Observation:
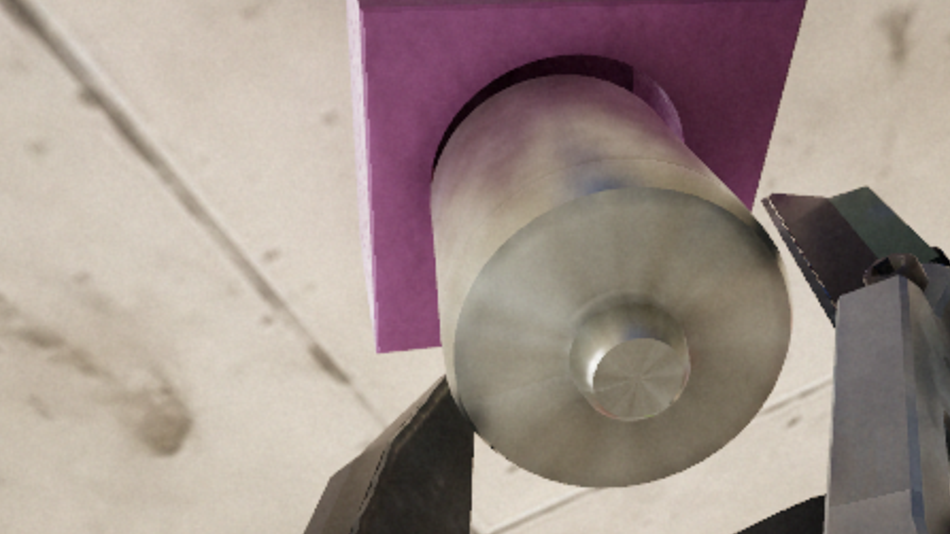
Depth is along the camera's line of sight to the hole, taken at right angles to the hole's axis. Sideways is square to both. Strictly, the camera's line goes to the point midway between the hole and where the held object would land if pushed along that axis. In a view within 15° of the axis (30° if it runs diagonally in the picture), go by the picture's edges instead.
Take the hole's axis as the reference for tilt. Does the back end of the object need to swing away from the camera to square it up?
Yes
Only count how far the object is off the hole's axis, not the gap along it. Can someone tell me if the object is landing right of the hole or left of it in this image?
It's landing left of it.
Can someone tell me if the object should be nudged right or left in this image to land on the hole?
It should be nudged right.
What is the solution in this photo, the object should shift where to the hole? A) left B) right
B
